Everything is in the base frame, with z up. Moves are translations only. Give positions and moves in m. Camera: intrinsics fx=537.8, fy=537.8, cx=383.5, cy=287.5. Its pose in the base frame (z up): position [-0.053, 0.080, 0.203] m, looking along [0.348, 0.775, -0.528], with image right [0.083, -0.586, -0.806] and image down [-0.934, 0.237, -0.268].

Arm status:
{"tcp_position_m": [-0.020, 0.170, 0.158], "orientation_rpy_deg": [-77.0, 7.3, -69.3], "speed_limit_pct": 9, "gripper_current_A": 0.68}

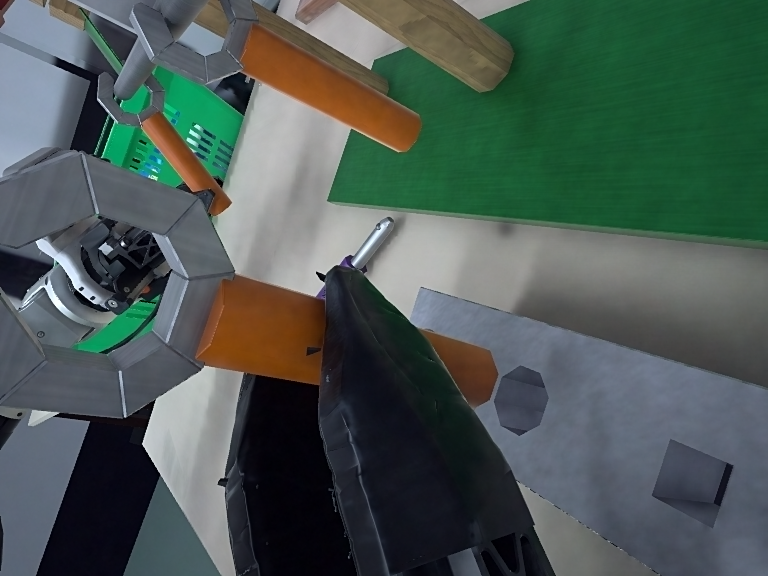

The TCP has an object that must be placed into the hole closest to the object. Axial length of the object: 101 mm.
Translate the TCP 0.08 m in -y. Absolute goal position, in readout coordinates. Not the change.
[-0.020, 0.090, 0.158]
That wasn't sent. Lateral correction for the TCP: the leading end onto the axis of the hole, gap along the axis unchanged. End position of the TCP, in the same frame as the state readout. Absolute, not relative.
[-0.021, 0.177, 0.158]
